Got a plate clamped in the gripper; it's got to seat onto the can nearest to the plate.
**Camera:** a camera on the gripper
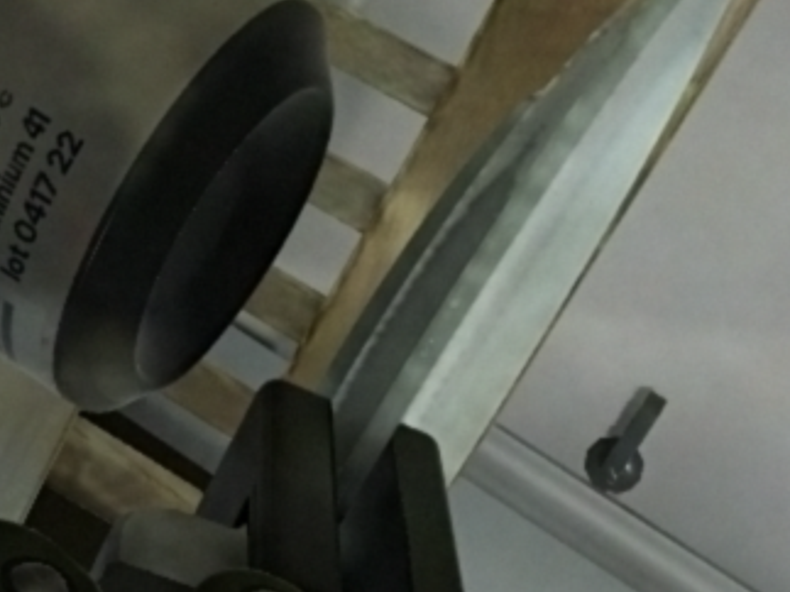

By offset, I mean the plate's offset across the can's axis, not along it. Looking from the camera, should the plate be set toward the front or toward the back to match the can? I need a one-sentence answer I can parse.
It should be set toward the front.
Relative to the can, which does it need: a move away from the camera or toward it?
toward
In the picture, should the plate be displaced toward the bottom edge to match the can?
Yes
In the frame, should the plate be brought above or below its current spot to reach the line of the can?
Below
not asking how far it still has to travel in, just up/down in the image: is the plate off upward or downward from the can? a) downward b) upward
b
